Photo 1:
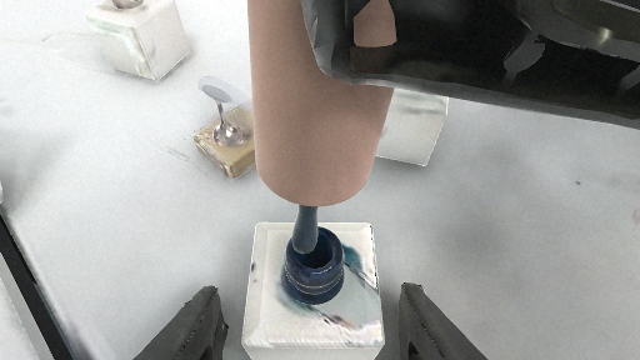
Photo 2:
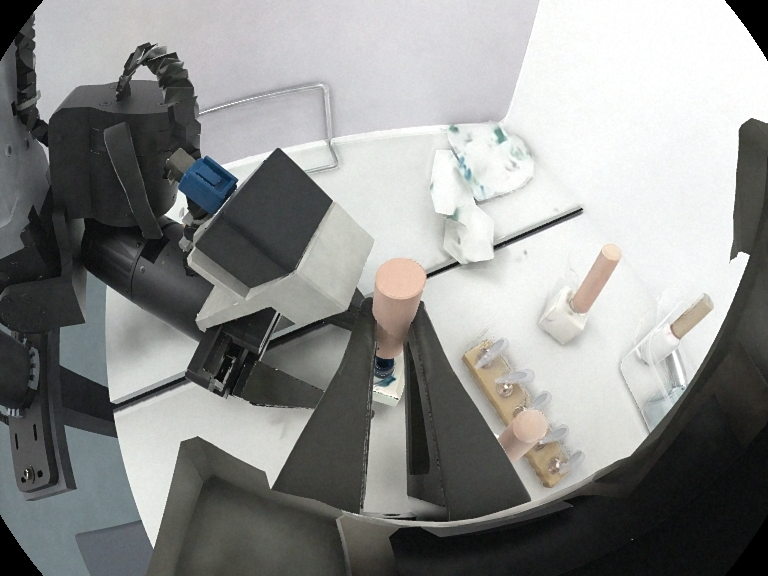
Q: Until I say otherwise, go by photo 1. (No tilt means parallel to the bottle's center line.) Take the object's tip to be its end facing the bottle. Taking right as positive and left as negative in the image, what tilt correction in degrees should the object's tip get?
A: 4°
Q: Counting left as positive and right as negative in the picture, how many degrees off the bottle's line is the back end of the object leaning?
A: -4°
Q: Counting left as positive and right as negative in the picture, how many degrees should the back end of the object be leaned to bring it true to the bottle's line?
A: 4°
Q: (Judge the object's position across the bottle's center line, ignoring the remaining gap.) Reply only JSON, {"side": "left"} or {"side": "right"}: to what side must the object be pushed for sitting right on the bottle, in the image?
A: {"side": "right"}
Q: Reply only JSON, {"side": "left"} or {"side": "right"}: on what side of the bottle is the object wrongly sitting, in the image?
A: {"side": "left"}
